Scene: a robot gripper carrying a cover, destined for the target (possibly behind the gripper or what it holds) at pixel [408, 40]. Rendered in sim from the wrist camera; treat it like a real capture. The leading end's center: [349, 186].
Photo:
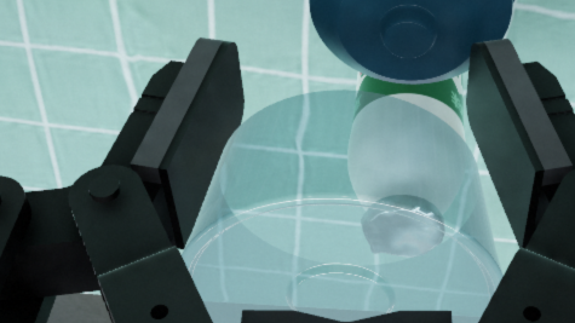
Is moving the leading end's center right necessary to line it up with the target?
yes

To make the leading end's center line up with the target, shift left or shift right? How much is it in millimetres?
9 mm right

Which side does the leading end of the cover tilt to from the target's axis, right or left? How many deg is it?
1.3° left

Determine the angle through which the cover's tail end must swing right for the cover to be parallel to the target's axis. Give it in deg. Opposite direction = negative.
-1.3

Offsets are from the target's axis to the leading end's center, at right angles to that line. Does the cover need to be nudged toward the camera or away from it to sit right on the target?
Toward it

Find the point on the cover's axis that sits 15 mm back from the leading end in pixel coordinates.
[344, 251]

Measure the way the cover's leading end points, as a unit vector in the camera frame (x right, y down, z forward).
[0.04, -0.70, 0.72]

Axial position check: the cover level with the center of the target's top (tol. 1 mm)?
no

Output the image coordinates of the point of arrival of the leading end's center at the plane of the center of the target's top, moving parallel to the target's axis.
[361, 66]

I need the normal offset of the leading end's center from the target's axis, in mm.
12
